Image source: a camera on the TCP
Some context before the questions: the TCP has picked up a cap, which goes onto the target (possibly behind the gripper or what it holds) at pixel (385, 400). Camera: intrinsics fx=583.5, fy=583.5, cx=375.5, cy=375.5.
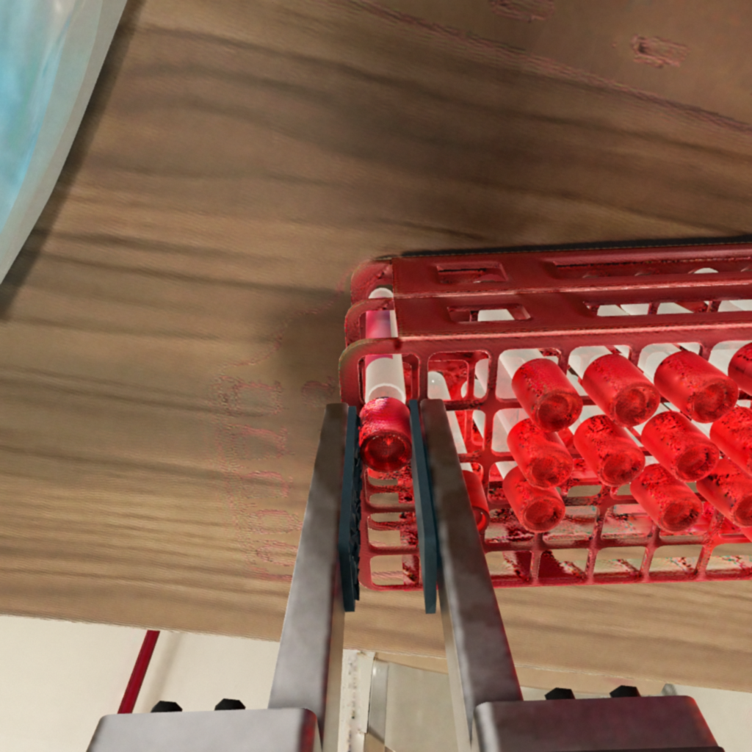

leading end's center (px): [385, 418]
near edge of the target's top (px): [384, 382]
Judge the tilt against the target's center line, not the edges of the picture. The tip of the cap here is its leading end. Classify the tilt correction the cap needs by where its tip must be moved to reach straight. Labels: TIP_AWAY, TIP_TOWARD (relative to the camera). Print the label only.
TIP_TOWARD
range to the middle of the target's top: 16.2 cm
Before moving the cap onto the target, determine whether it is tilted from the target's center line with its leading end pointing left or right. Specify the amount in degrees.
0°
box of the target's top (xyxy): [365, 382, 406, 417]
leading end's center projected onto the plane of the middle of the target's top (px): [385, 415]
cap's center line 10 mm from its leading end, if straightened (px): [385, 439]
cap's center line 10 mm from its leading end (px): [385, 438]
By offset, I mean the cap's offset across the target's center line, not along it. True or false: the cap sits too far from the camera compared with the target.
True
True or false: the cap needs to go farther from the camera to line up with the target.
False
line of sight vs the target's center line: 33°
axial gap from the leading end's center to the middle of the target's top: 1.5 mm
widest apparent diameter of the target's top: 41 px
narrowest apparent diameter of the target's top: 34 px
